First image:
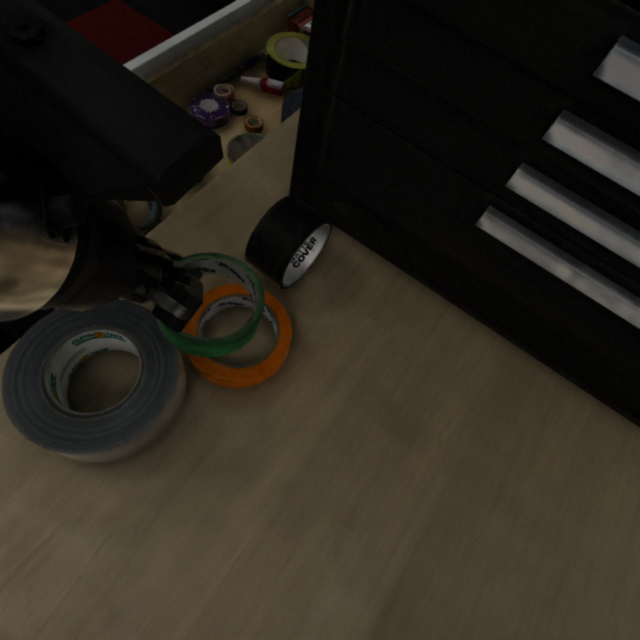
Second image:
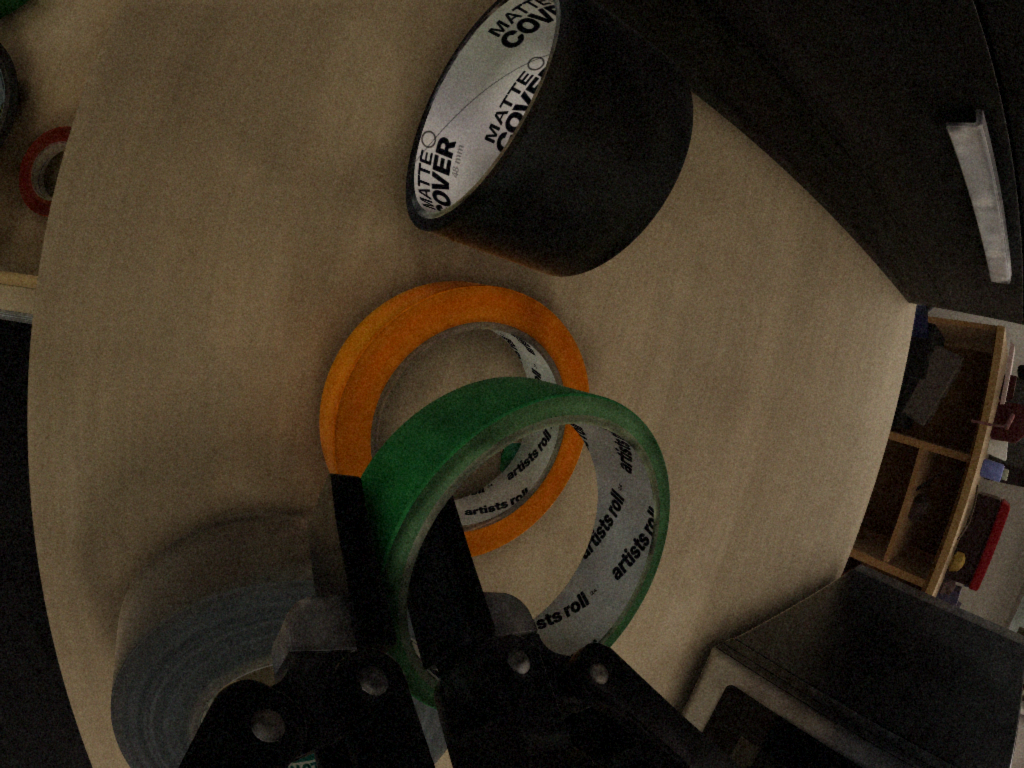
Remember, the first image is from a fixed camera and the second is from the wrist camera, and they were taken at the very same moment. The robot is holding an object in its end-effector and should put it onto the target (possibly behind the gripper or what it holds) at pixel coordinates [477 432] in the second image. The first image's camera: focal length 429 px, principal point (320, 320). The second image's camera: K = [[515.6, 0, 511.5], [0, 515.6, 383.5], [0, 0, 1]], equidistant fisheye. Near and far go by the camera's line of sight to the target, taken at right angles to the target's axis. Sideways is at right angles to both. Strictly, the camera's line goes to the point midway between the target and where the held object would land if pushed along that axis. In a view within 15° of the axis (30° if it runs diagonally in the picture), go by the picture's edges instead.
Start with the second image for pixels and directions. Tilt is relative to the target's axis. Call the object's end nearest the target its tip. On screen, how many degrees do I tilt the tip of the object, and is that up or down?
3°, up
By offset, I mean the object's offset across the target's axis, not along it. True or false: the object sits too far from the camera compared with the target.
False
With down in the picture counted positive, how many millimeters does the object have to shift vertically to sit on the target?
-23 mm
